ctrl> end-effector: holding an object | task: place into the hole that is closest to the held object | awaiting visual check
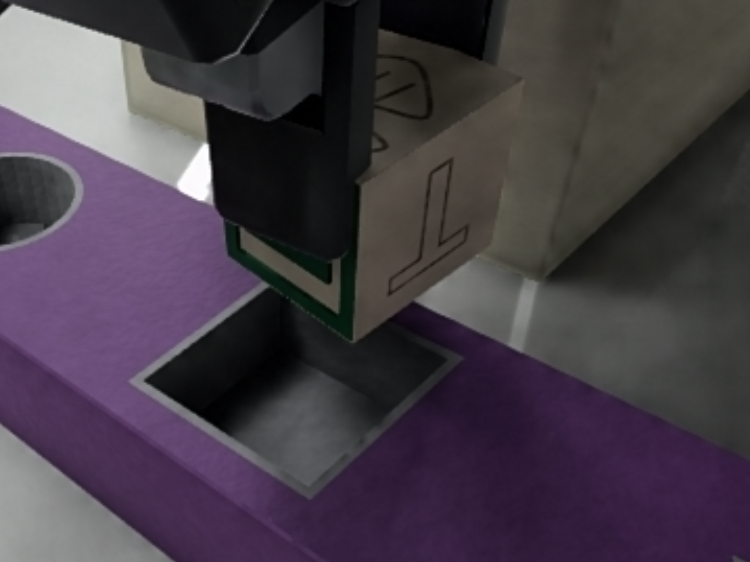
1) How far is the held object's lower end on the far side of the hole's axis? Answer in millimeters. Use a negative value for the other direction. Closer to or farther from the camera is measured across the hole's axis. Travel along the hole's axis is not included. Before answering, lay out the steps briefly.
Leading end at (354, 251), hole at (293, 369)
Gap along the axis ≈ 10.9 mm
Pushed straight in, it lands at (349, 303)
Its miss has a component of 69.1 px further from the camera
Scale that way ≈ 3.99 px/mm
Offset = 69.1 / 3.99 = 17.3 mm
Answer: 17.3

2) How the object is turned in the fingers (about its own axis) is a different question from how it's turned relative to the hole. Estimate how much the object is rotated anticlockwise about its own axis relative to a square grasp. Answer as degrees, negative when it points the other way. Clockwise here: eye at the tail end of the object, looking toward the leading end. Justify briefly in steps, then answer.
Across its leading end, its midline runs from (293, 212) to (423, 294)
Square in the fingers, that would run from (281, 221) to (435, 284)
So it's rolled about 12° clockwise
Answer: -12

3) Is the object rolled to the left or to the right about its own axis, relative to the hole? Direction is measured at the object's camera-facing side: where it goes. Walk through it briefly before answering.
Across its leading end, its midline runs from (293, 212) to (423, 294)
Matched to the hole, that would run from (285, 218) to (431, 288)
So it's rolled about 8° to the left
Answer: Left

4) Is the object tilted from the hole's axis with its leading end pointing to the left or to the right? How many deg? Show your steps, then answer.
Leading end at (354, 251)
10 mm back along its center line: (357, 201)
If it were straight, that would be at (360, 198)
The difference has a component of 2.5 px to the left
At about 6.64 px/mm, that's 2.5 / 6.64 = 0.4 mm
Its tail end leans asin(0.4 / 10) = 2° that way, so its leading end points to the right
Answer: Right, 2°

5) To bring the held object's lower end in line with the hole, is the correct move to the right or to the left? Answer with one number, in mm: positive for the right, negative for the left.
-8.2

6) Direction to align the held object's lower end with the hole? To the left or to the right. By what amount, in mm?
Left, 8.2 mm

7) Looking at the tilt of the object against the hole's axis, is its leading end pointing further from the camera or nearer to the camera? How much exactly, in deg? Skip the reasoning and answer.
Further, 5°

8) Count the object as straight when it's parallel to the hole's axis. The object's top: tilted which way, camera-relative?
Toward the camera.
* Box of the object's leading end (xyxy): [226, 171, 490, 345]
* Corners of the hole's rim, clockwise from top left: (142, 380), (282, 275), (448, 359), (307, 488)
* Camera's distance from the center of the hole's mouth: 14.7 cm
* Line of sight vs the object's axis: 49°
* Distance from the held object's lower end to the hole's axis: 19.2 mm
